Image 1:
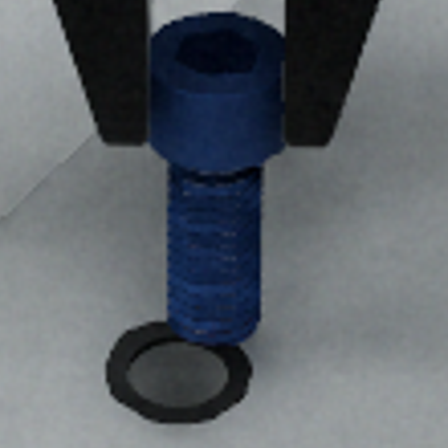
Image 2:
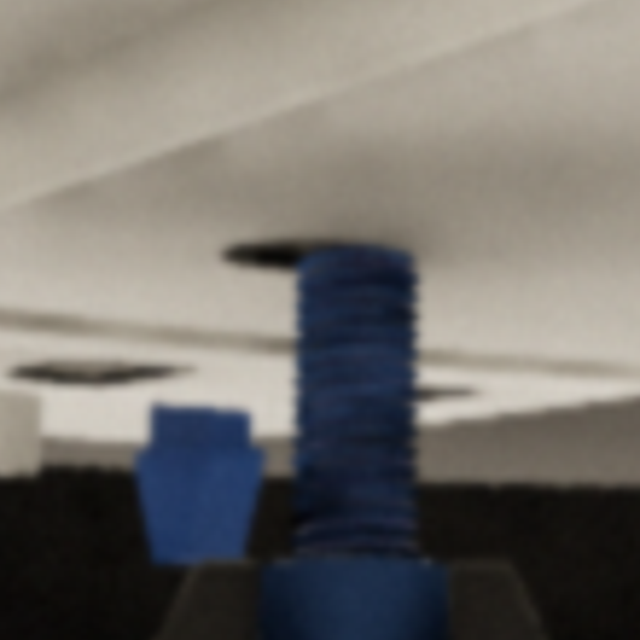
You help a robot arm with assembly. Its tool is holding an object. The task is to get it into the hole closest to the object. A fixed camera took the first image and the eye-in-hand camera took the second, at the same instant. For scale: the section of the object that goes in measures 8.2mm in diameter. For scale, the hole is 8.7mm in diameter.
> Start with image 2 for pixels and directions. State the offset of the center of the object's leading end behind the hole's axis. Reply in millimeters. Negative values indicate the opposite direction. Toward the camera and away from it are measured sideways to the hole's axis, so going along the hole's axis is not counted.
-5.0
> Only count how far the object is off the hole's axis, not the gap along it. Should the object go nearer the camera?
No
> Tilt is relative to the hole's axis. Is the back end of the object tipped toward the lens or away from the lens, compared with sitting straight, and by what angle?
Toward the lens, 8°
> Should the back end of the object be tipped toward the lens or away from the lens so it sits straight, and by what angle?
Away from the lens, 8°
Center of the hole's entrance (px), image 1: x=178, y=371
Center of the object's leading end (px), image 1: x=214, y=322
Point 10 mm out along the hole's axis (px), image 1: x=178, y=288
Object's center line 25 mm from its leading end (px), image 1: x=218, y=86
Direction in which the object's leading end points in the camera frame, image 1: [0.00, 0.81, 0.58]
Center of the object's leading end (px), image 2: x=357, y=263
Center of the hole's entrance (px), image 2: x=315, y=257
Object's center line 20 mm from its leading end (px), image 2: x=357, y=564
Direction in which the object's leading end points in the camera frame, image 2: [0.01, -0.88, 0.47]
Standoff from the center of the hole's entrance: 1.2 mm
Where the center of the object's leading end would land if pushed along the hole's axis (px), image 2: x=358, y=245
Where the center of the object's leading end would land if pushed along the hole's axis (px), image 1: x=214, y=332
